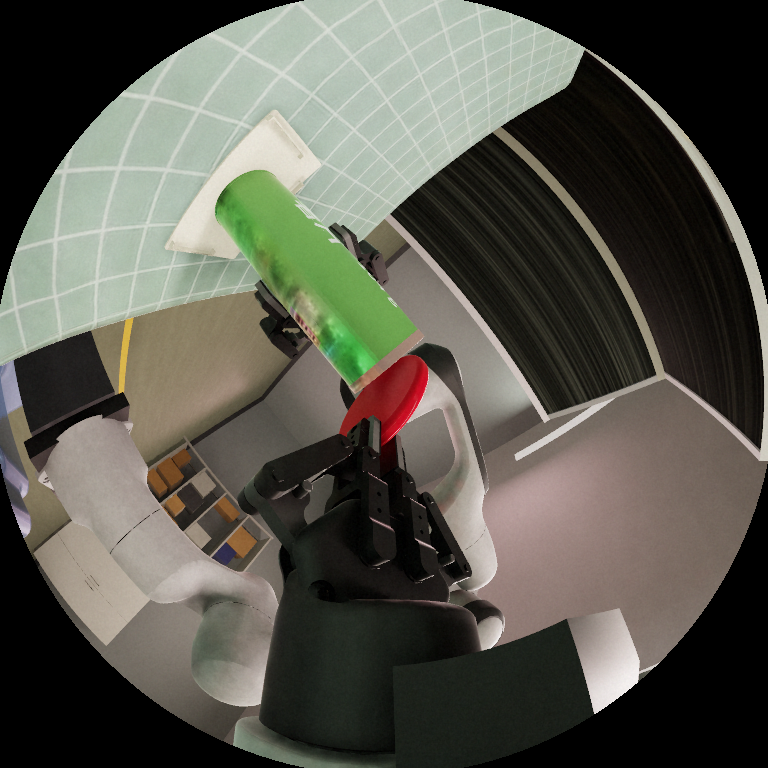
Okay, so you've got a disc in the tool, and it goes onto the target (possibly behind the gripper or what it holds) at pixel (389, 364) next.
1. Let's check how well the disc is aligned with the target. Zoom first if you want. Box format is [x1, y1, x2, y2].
[310, 310, 500, 500]
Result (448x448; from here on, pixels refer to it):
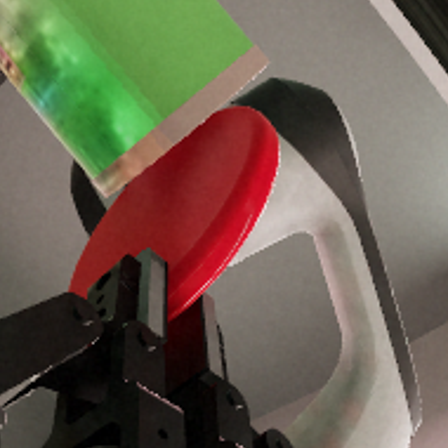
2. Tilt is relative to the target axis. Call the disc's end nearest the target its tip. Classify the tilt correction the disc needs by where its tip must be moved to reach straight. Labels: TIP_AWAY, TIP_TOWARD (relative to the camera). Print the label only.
TIP_AWAY
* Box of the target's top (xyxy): [105, 61, 269, 198]
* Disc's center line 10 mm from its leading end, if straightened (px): (172, 232)
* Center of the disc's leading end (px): (153, 210)
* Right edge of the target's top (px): (267, 61)
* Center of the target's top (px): (187, 129)
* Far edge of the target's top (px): (180, 130)
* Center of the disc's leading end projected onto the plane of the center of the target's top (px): (126, 177)
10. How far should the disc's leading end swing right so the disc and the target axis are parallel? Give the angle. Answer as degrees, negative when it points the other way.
9
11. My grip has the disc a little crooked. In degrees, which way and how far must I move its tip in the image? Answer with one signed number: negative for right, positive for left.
-9°
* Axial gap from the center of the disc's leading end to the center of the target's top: 14.5 mm
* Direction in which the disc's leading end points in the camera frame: [-0.72, -0.62, -0.32]
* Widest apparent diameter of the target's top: 214 px
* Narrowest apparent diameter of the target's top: 8 px
